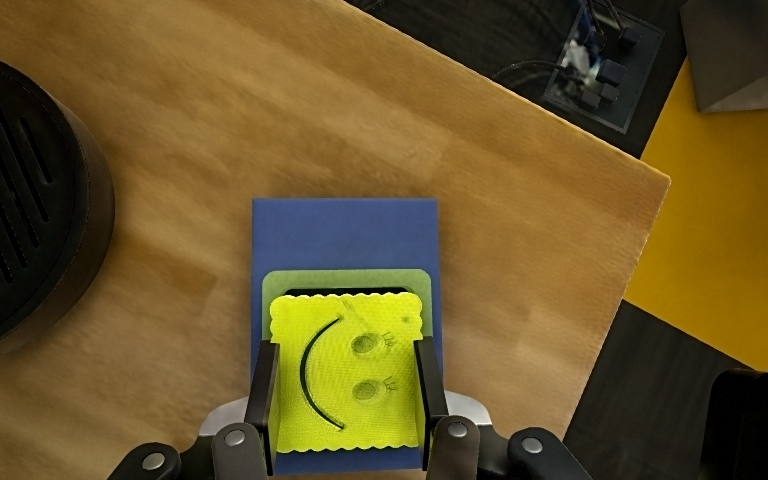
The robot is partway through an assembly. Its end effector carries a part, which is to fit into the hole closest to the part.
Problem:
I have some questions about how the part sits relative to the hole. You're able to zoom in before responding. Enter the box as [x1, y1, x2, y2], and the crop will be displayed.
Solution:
[240, 210, 510, 480]
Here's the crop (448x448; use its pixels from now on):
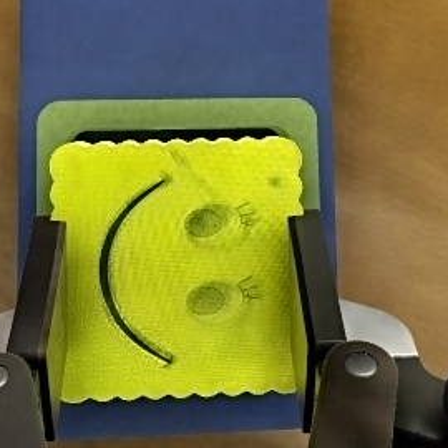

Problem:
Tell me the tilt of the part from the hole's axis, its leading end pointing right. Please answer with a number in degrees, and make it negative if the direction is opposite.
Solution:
2

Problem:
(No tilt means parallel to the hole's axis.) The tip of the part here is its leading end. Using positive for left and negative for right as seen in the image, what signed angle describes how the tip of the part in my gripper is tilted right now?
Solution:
-2°

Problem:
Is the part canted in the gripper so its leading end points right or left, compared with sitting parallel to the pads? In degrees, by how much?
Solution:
0 degrees

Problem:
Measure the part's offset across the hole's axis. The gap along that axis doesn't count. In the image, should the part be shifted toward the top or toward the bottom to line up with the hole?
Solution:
Toward the top

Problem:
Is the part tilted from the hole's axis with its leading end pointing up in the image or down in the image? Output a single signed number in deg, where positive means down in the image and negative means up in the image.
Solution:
-4

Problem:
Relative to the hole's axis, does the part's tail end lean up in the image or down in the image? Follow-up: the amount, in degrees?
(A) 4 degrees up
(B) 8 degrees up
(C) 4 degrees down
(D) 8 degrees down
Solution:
C
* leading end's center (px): (179, 252)
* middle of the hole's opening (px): (180, 241)
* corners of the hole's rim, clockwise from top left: (65, 128), (290, 124), (296, 354), (64, 364)
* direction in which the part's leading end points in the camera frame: [-0.06, 0.07, 1.00]

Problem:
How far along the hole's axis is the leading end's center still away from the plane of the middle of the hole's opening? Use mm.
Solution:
Hard to tell when looking along the axis: probably 0 to 8 mm. A look from the side would settle it.
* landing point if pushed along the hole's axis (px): (178, 251)
